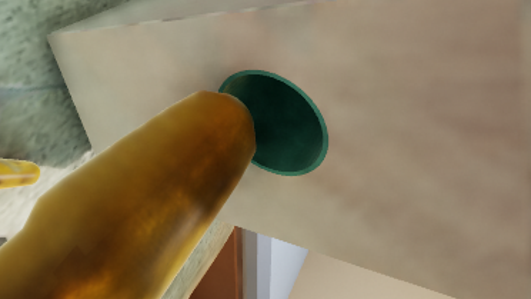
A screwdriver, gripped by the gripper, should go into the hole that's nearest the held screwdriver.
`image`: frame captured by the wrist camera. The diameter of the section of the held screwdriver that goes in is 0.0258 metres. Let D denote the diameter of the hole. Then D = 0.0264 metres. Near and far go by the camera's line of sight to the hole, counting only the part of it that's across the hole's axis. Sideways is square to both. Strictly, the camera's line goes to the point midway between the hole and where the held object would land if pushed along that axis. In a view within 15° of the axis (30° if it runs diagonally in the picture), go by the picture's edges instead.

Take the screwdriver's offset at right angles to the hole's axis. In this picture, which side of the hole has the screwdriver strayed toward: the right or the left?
It has strayed toward the left.
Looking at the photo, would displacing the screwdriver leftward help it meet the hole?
No
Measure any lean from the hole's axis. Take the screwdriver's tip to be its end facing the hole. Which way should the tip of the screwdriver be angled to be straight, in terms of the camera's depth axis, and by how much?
Away from the camera, 13°
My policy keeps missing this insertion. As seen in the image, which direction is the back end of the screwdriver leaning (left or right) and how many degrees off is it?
Left, 2 degrees
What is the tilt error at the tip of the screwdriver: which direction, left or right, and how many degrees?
Right, 2°
